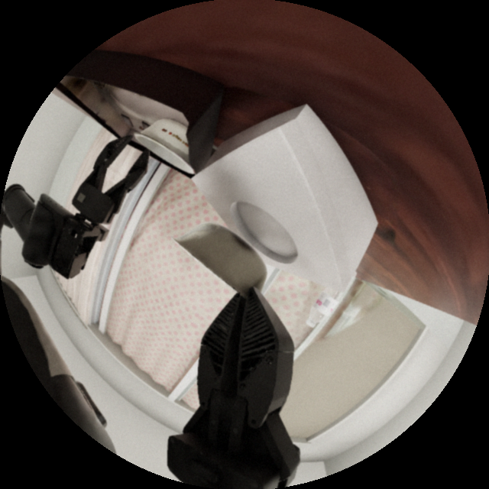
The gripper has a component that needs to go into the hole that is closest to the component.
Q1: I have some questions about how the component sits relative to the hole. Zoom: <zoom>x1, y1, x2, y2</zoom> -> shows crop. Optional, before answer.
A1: <zoom>180, 130, 330, 280</zoom>
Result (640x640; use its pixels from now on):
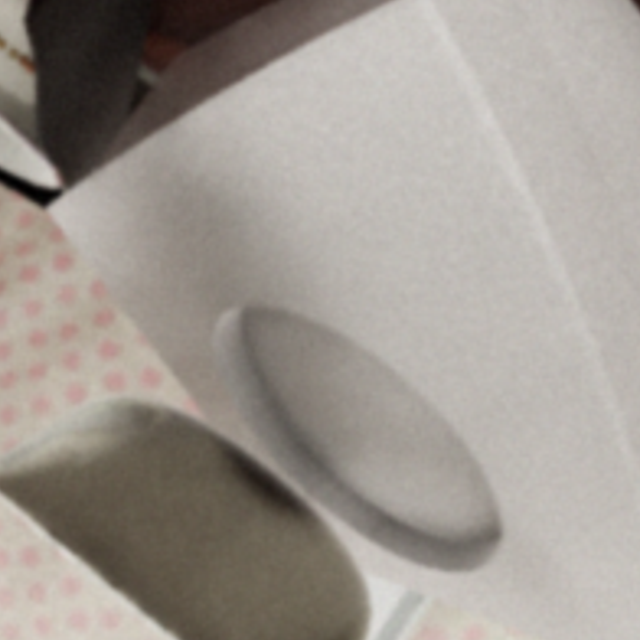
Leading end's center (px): (252, 487)
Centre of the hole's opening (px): (347, 450)
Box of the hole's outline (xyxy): [213, 305, 500, 571]
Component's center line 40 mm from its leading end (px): (146, 618)
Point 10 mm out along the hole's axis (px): (321, 479)
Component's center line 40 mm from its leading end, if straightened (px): (137, 610)
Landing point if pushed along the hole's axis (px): (308, 428)
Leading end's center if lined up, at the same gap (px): (290, 512)

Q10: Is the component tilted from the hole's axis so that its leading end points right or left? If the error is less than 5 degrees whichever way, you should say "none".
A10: none

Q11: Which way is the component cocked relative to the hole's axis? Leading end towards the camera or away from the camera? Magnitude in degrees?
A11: Towards, 2 degrees

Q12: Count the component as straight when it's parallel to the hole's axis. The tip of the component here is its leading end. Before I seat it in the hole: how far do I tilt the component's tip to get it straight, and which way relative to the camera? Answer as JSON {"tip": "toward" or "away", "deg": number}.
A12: {"tip": "away", "deg": 2}

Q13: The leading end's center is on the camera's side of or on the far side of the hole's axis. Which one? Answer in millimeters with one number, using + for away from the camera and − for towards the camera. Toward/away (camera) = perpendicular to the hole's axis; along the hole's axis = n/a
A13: 6.5

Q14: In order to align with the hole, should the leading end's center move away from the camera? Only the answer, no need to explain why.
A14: No
